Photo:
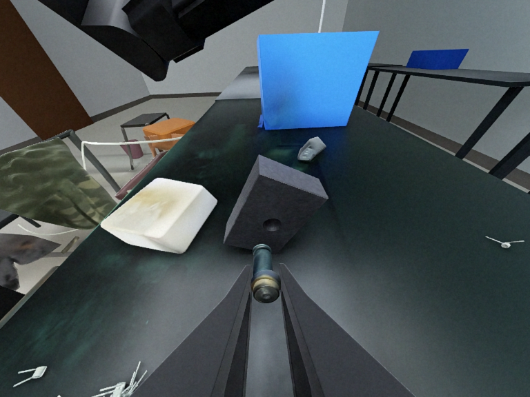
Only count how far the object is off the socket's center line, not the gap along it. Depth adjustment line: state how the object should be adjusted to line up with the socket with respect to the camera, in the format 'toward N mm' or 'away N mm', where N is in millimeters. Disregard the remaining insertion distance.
toward 2.4 mm
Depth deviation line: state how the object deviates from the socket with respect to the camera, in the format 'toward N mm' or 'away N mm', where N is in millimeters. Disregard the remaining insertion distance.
away 2.4 mm
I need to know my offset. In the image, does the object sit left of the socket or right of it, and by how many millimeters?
Left of it, 9.5 mm
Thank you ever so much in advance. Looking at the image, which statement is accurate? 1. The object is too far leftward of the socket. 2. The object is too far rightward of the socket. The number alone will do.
1
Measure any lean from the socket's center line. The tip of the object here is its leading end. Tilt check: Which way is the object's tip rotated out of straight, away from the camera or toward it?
The tip is rotated 16.2° away from the camera.
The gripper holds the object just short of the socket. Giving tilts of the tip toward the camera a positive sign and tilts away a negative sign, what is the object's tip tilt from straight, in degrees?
-16.2°
